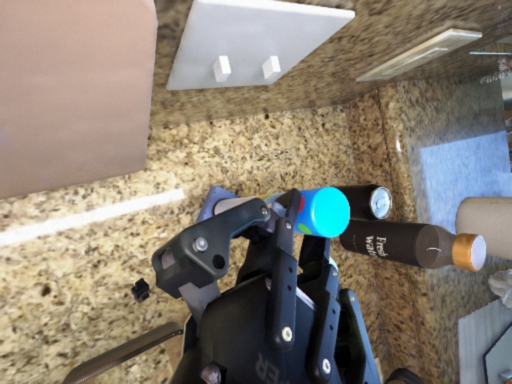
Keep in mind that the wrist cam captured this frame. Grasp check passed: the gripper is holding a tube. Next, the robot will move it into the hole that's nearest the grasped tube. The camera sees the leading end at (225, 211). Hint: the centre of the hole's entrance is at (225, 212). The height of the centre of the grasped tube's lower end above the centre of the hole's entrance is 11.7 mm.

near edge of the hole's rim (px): (212, 210)
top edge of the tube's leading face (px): (227, 199)
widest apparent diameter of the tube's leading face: 23 px
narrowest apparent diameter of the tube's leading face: 22 px
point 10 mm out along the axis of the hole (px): (227, 212)
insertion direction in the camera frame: [-0.46, 0.02, 0.89]
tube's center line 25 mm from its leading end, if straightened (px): (231, 212)
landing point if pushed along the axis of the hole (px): (222, 210)
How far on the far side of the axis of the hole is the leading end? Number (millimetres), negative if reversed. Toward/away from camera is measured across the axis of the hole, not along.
-4.9
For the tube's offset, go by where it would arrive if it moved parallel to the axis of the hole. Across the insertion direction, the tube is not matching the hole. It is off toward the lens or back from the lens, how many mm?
Toward the lens, 4.9 mm.
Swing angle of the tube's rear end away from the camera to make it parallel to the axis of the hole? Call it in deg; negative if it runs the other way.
3
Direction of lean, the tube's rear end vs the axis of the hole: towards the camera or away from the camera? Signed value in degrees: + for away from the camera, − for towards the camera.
-3
